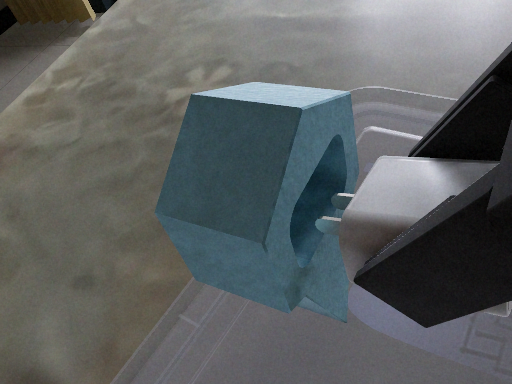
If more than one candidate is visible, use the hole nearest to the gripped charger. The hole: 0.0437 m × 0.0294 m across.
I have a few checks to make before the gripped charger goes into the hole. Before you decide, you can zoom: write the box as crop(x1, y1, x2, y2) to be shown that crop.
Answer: crop(190, 90, 450, 350)
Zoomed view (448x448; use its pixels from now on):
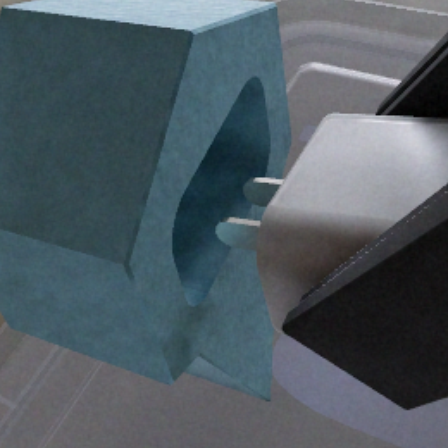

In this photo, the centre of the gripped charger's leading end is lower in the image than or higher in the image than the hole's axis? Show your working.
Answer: Leading end at x=231, y=209, hole at x=226, y=189
Gap along the axis ≈ 0.3 mm
Pushed straight in, it lands at x=230, y=209
Its miss has a component of 18.6 px down in the image
Scale that way ≈ 5.14 px/mm
Offset = 18.6 / 5.14 = 3.6 mm
Final answer: Lower

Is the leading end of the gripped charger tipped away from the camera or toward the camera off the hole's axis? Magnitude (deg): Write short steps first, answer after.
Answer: If it were straight, the gripped charger would be seen about 70° from end-on
It's seen about 63° from end-on
Its back end leans 70 - 63 = 7° toward the camera, so its leading end points away from the camera
Final answer: Away, 7°

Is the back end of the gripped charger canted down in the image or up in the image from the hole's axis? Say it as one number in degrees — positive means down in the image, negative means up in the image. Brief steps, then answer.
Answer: Leading end at x=231, y=209
20 mm back along its center line: x=329, y=222
If it were straight, that would be at x=331, y=233
The difference has a component of 10.3 px up in the image
At about 5.44 px/mm, that's 10.3 / 5.44 = 1.9 mm
Its back end leans asin(1.9 / 20) = 5° that way, so its leading end points down in the image
Final answer: -5

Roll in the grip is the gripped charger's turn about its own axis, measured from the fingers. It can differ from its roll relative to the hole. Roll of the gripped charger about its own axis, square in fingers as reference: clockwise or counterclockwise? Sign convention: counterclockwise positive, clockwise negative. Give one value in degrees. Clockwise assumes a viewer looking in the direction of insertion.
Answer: -8

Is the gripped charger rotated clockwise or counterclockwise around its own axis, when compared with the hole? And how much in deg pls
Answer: Clockwise, 10°

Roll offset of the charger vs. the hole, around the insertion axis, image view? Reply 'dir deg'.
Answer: cw 10

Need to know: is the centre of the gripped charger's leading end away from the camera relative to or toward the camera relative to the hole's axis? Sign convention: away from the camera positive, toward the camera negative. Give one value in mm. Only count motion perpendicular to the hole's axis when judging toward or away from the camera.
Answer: 4.3
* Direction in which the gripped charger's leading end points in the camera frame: [-0.81, -0.09, 0.58]
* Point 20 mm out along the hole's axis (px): x=329, y=212
